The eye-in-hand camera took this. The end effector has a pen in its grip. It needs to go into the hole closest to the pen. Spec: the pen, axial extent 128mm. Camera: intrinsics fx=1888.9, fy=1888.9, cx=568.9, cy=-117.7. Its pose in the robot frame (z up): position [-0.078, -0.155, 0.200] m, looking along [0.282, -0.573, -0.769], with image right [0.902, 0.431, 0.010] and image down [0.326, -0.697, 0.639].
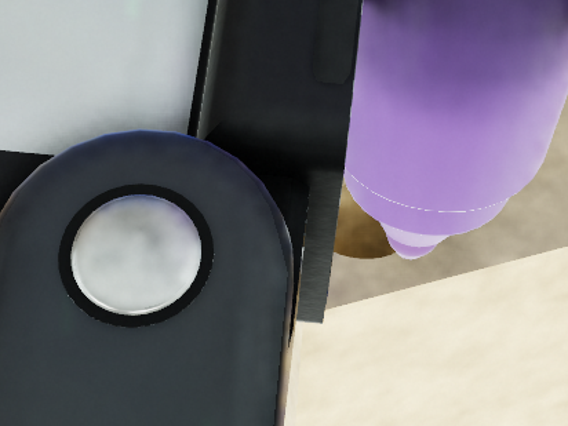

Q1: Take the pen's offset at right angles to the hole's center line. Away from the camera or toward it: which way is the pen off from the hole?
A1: toward
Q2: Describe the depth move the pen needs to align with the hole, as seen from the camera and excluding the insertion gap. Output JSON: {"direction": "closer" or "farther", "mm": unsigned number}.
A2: {"direction": "farther", "mm": 6.5}
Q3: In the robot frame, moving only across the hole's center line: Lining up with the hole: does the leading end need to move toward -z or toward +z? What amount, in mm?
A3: -z, 6.6 mm
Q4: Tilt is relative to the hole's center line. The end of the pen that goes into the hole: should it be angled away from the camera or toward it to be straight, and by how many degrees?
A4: Toward the camera, 19°
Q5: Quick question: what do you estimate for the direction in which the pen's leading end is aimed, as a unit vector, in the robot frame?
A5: [0.27, -0.91, -0.32]
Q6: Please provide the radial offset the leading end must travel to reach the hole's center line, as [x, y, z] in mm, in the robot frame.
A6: [-3.8, -1.2, -6.6]
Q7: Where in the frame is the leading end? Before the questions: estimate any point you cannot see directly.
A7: x=408, y=250
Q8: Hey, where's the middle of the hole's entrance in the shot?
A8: x=362, y=220
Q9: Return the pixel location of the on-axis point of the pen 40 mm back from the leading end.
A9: x=458, y=32
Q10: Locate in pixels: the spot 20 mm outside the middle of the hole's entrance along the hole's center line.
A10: x=378, y=58
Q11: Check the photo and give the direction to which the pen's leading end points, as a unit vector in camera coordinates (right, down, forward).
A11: [-0.15, 0.52, 0.84]
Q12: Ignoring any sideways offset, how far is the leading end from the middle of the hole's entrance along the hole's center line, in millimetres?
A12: 4.6 mm
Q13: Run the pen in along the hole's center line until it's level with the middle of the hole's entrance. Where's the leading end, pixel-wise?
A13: x=404, y=285
